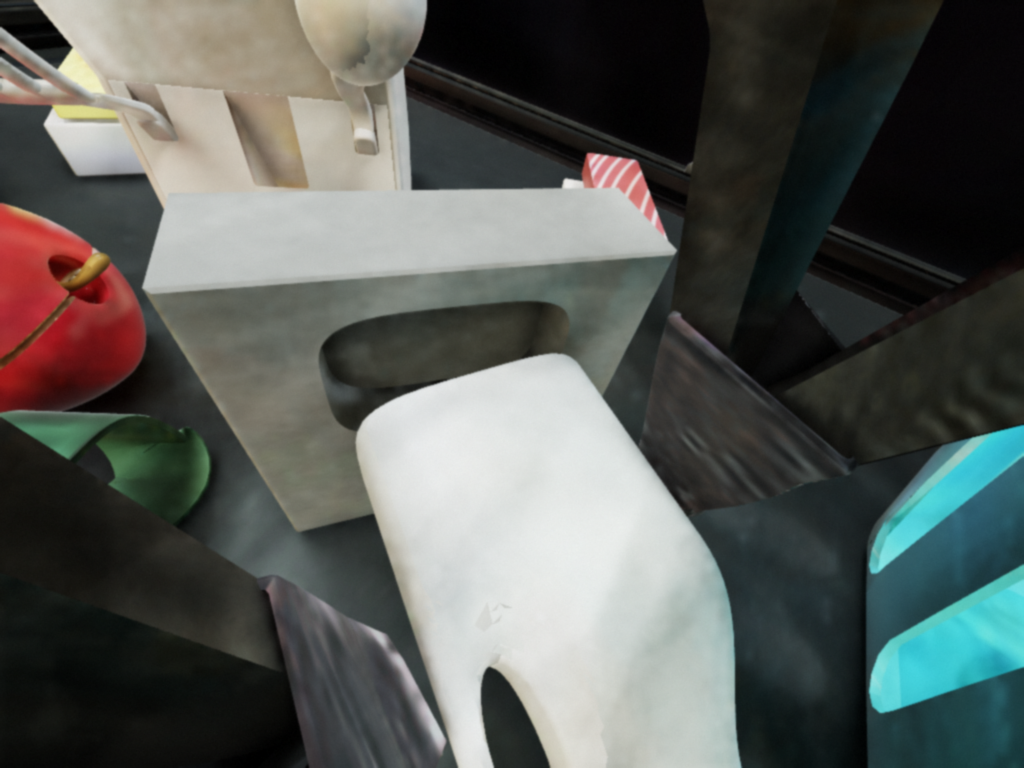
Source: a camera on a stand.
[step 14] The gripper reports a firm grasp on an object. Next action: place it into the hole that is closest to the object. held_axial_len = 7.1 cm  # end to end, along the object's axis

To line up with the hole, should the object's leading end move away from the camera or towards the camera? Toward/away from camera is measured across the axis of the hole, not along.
towards
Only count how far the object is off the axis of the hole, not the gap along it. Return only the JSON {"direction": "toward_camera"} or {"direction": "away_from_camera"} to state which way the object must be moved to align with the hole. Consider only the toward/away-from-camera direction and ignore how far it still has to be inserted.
{"direction": "toward_camera"}
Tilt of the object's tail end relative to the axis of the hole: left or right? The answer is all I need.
right
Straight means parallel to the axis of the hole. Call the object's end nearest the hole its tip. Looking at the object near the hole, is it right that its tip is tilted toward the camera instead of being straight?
Yes
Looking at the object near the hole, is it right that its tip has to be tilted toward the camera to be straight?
No
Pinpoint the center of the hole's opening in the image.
(453,372)
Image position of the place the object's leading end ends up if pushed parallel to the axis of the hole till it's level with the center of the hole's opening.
(460,388)
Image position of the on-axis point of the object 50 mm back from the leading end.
(624,721)
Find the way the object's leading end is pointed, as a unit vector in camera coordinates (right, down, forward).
[-0.45, -0.76, 0.47]
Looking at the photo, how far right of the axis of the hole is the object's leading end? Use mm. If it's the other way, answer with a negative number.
+0.4
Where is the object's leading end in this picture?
(469,414)
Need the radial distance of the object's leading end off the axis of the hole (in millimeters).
5.3 mm
